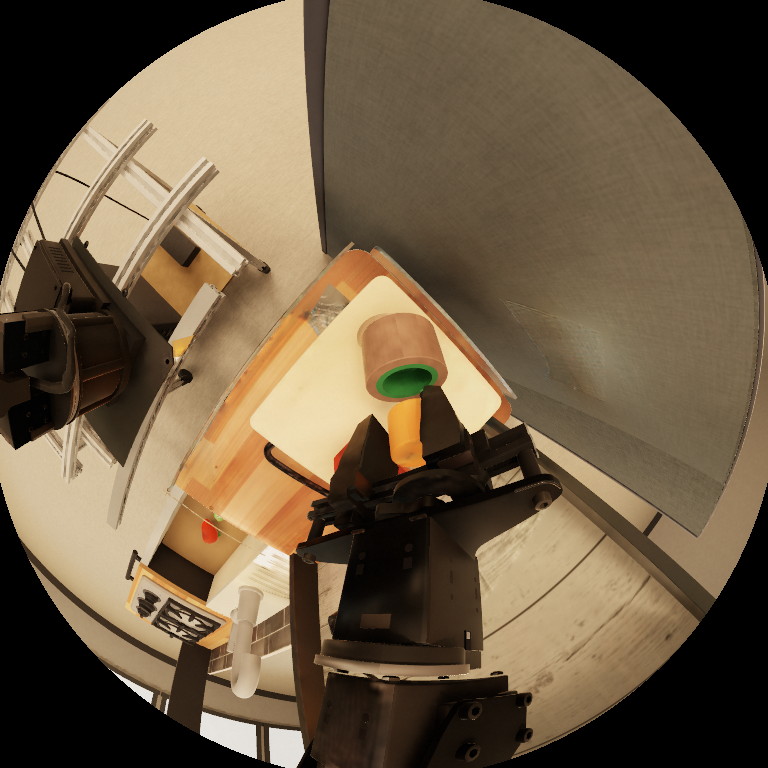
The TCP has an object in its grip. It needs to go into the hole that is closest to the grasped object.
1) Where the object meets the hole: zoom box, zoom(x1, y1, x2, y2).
zoom(310, 330, 480, 500)
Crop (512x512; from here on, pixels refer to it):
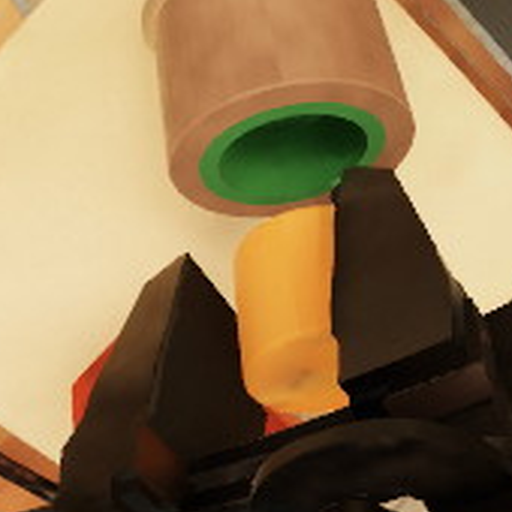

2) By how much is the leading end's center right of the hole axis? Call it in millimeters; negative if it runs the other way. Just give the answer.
-1

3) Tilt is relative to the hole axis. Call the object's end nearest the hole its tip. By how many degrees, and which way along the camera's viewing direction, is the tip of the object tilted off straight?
14° away from the camera

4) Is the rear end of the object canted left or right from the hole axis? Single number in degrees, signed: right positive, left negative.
-1

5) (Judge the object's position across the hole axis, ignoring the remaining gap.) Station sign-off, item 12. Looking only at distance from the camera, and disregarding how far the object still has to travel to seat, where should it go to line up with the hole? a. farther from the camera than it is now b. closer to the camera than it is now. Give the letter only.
b

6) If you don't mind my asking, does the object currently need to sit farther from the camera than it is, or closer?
closer

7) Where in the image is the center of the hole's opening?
[293, 158]

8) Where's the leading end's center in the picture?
[308, 254]

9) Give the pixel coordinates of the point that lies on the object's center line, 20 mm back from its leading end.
[325, 350]

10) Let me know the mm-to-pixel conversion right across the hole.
5.5

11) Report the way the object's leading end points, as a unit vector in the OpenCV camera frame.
[-0.08, -0.70, 0.71]

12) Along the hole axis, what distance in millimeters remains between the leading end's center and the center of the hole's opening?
18 mm

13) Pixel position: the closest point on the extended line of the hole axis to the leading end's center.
[312, 247]

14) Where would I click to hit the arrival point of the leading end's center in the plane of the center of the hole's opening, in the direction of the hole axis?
[290, 166]
